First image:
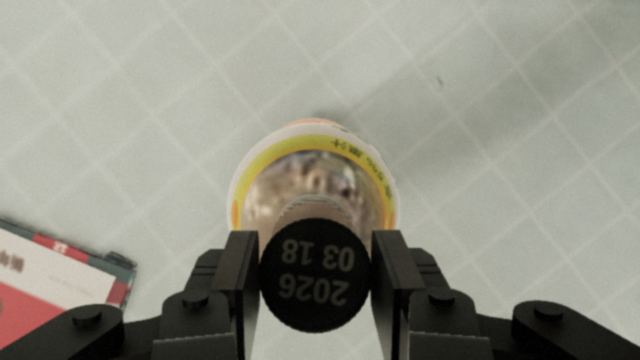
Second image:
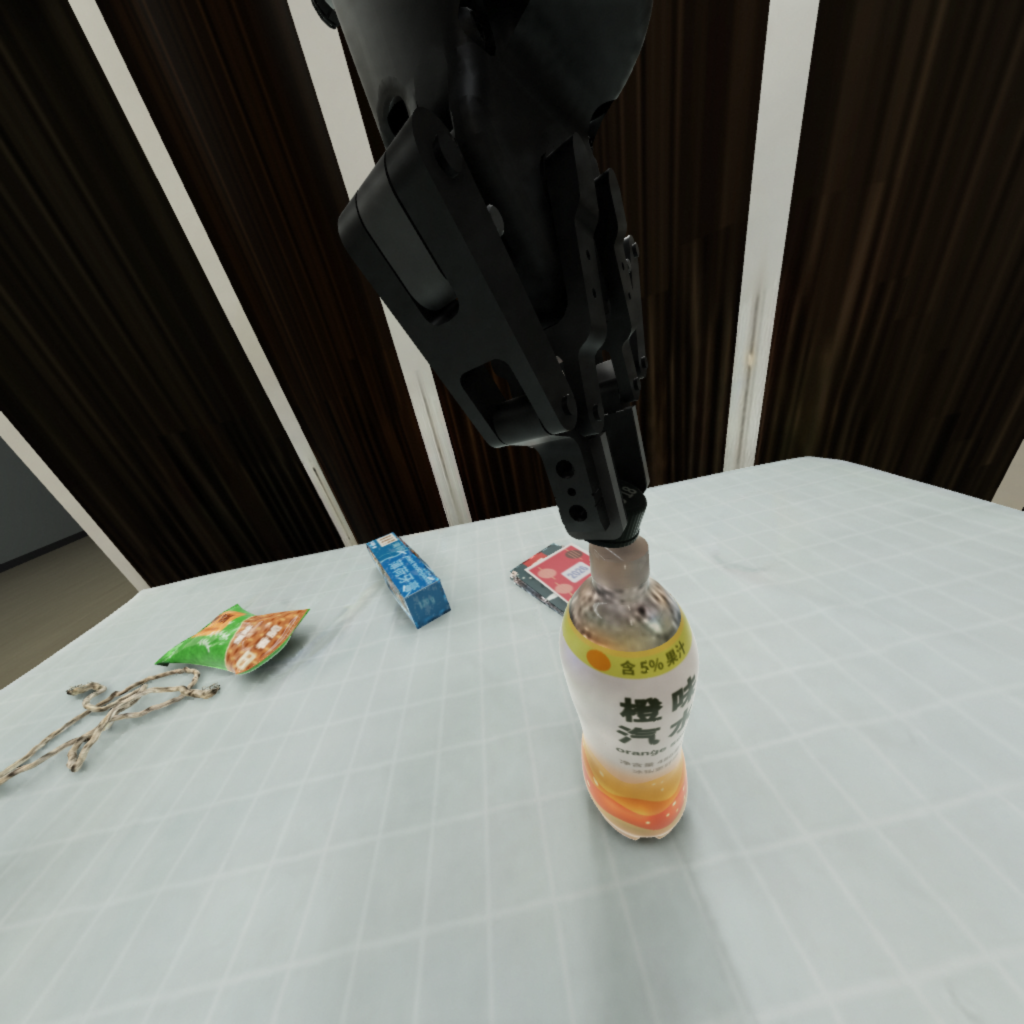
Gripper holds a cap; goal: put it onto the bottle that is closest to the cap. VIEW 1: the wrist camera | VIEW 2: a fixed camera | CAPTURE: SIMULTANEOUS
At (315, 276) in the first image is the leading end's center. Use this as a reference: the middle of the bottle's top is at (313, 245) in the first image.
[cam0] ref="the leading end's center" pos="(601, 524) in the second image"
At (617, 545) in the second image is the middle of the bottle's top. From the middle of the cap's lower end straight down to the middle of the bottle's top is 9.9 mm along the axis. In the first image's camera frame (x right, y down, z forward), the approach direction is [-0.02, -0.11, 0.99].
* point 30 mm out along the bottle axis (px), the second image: (614, 482)

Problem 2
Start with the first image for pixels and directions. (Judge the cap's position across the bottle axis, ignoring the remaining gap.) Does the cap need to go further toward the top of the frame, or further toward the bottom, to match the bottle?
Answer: Further toward the top
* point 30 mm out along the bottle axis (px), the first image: (314, 273)
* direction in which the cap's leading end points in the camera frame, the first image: [-0.02, 0.20, 0.98]
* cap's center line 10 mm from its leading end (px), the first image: (315, 274)
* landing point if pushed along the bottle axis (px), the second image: (603, 543)

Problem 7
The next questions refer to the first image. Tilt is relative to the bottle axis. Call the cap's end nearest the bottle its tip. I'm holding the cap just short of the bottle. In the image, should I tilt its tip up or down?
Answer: Up

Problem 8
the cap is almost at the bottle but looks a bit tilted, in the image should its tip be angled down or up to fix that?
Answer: its tip should be angled up.
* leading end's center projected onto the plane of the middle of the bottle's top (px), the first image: (314, 266)

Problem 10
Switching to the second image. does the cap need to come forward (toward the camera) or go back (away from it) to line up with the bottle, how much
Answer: forward, 1.8 mm

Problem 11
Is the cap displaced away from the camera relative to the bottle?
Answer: Yes
